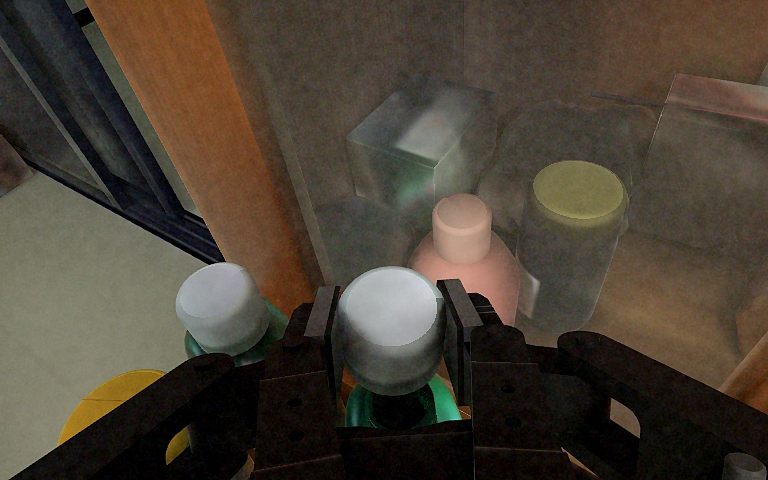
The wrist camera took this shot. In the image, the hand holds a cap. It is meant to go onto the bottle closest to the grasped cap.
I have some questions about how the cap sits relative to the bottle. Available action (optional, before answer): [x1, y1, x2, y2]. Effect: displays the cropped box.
[300, 250, 530, 480]
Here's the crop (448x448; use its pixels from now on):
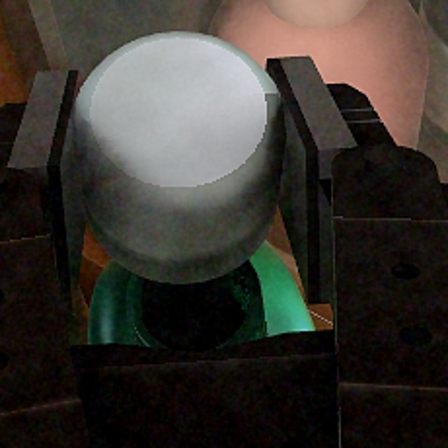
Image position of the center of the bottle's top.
x=193, y=297
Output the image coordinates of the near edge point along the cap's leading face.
x=198, y=282
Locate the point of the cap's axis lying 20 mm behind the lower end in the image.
x=178, y=123
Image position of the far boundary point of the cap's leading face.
x=164, y=110
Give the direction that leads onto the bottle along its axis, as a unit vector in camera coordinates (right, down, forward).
[0.11, 0.67, 0.74]
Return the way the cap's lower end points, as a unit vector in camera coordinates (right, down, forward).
[0.03, 0.65, 0.76]
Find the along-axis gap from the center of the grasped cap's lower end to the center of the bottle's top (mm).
12 mm
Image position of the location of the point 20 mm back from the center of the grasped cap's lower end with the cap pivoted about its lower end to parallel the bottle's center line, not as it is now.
x=166, y=120
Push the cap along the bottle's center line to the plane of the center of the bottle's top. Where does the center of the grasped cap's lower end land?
x=187, y=228
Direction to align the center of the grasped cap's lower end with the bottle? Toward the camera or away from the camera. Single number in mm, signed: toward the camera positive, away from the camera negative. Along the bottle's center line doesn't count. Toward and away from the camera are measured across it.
12
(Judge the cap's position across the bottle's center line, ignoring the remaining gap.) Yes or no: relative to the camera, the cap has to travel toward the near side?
Yes
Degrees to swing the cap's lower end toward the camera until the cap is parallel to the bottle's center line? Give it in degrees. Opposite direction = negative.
2
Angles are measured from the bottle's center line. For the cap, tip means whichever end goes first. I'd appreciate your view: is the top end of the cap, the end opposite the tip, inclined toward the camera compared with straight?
Yes
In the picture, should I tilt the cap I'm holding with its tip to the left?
No
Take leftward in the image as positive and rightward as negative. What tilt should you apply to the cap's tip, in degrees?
-5°
